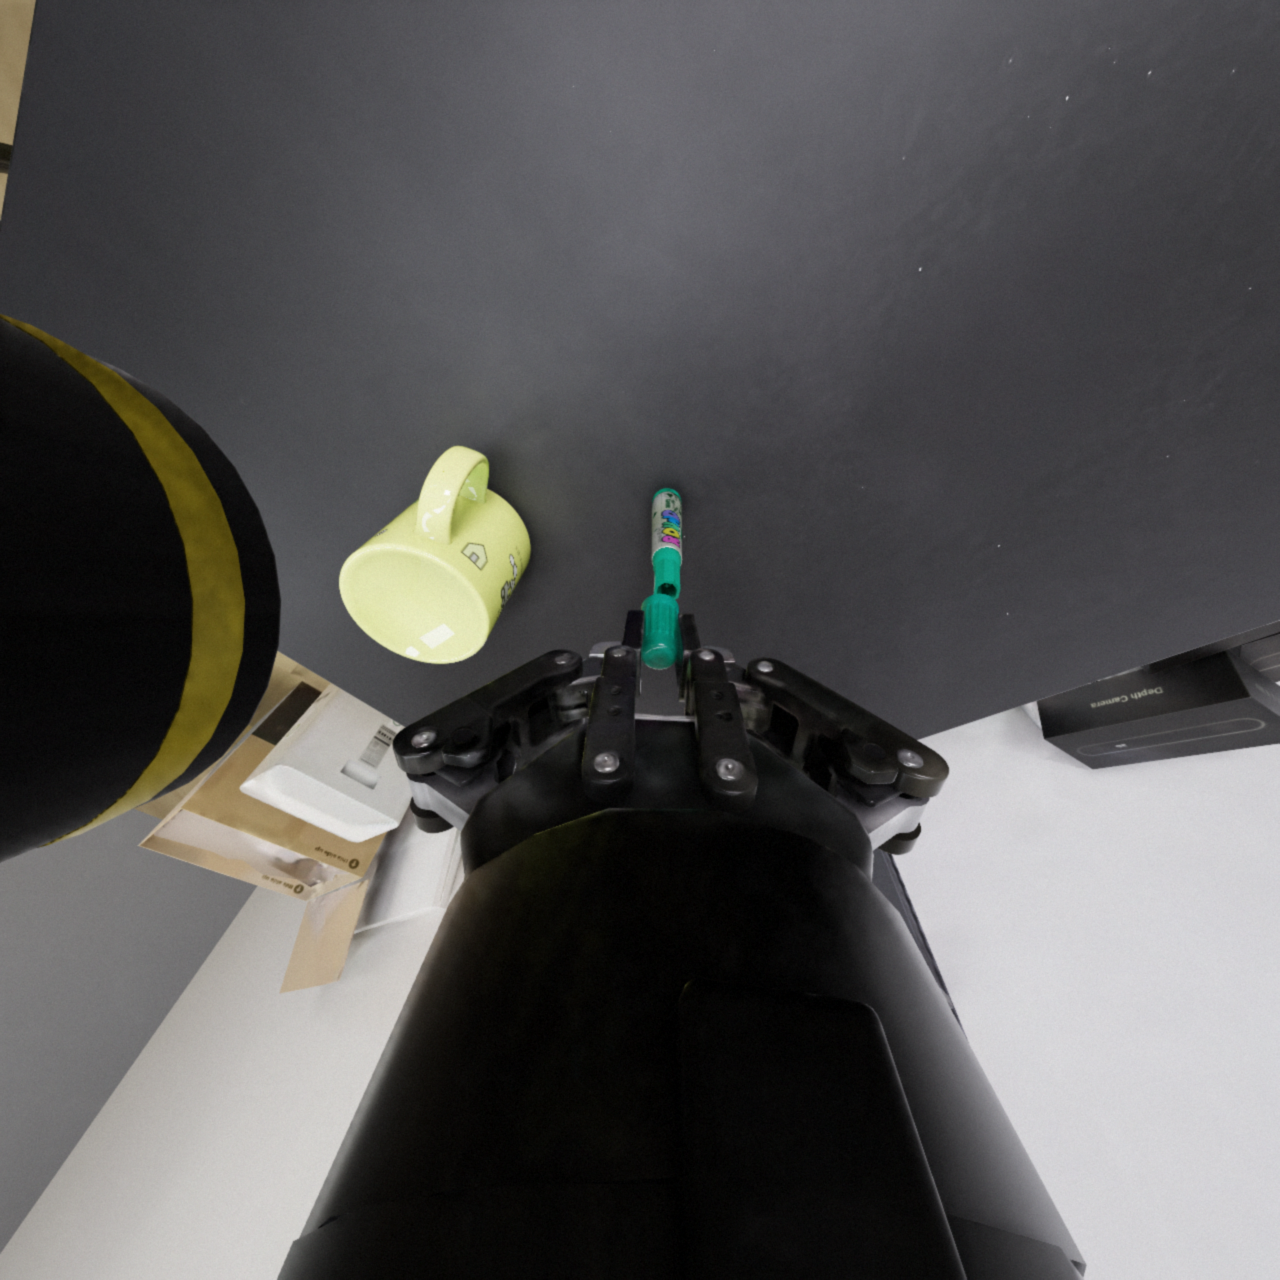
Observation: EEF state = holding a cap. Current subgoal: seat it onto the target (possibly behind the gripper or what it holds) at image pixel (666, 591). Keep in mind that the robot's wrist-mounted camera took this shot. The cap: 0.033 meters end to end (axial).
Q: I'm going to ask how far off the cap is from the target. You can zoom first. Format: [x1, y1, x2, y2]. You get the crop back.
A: [600, 580, 710, 690]
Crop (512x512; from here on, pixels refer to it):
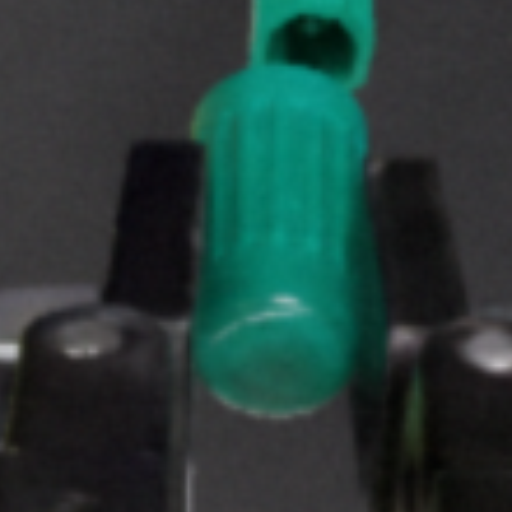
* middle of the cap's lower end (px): (277, 135)
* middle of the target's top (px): (311, 55)
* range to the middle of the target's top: 20.1 cm
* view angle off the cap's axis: 37°
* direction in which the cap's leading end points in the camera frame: [0.05, -0.66, 0.75]
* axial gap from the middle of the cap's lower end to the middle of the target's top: 13.7 mm
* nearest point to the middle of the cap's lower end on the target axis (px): (311, 131)
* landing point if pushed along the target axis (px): (279, 59)
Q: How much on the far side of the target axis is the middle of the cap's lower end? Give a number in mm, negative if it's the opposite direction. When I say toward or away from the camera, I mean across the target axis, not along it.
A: +0.5
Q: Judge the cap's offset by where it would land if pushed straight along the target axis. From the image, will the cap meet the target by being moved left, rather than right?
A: No
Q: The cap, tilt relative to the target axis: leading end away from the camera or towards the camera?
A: towards
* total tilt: 2°
